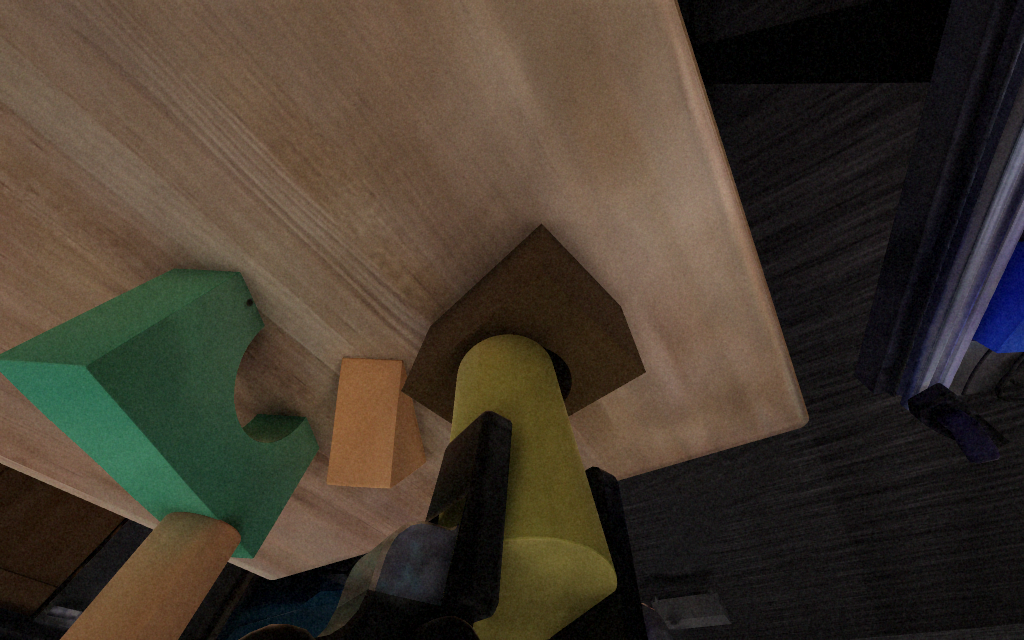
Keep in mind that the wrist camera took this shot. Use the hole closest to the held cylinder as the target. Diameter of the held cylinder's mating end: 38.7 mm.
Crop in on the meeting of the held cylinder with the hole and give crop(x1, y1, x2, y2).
crop(230, 70, 800, 640)
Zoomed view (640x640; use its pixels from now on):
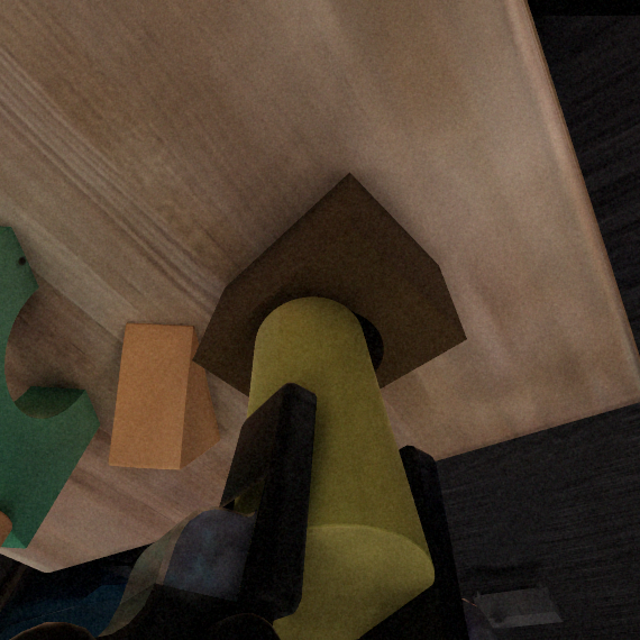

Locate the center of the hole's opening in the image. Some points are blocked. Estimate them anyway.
[328, 351]

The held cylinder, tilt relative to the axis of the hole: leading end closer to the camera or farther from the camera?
Farther

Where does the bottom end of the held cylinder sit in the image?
[309, 344]

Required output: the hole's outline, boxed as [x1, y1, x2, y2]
[273, 307, 383, 389]

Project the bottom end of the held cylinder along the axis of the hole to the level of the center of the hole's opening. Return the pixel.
[310, 334]

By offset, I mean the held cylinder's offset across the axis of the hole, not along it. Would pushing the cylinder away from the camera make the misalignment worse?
No

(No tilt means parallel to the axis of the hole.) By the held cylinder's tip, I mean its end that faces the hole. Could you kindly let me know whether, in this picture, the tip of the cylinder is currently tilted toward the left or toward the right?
The tip is tilted toward the left.

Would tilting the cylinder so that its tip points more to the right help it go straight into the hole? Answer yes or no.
yes

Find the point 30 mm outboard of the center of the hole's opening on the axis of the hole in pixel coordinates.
[325, 420]

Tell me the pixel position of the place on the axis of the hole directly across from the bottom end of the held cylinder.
[327, 362]

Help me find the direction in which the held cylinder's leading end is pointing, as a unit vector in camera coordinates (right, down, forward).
[-0.06, -0.43, 0.90]

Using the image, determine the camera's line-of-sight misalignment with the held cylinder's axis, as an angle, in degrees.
35

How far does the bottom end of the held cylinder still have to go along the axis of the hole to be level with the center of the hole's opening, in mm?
5.3 mm

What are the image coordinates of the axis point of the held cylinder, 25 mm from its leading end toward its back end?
[313, 393]
